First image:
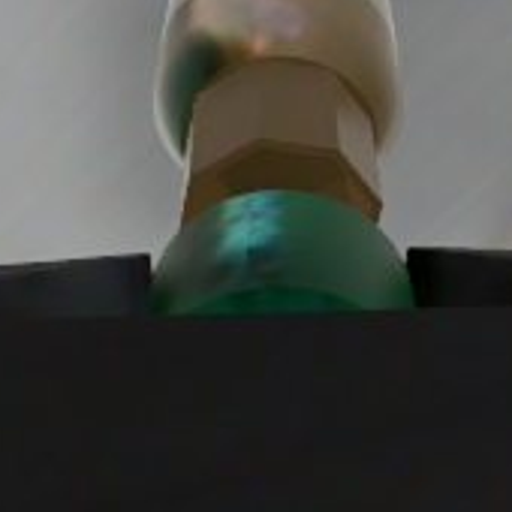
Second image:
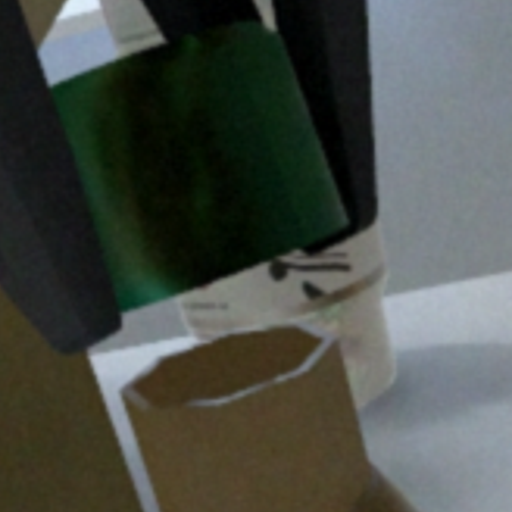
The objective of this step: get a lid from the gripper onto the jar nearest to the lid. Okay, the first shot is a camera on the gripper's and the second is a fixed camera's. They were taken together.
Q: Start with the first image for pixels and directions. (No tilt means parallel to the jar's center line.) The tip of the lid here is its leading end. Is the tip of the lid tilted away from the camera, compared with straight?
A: Yes

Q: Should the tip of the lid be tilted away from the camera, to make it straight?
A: No

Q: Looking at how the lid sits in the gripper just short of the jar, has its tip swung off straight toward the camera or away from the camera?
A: Its tip has swung 10° away from the camera.

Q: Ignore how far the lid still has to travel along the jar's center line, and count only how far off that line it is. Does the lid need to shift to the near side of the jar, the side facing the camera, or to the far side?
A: near

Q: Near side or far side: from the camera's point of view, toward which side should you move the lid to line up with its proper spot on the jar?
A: Near side
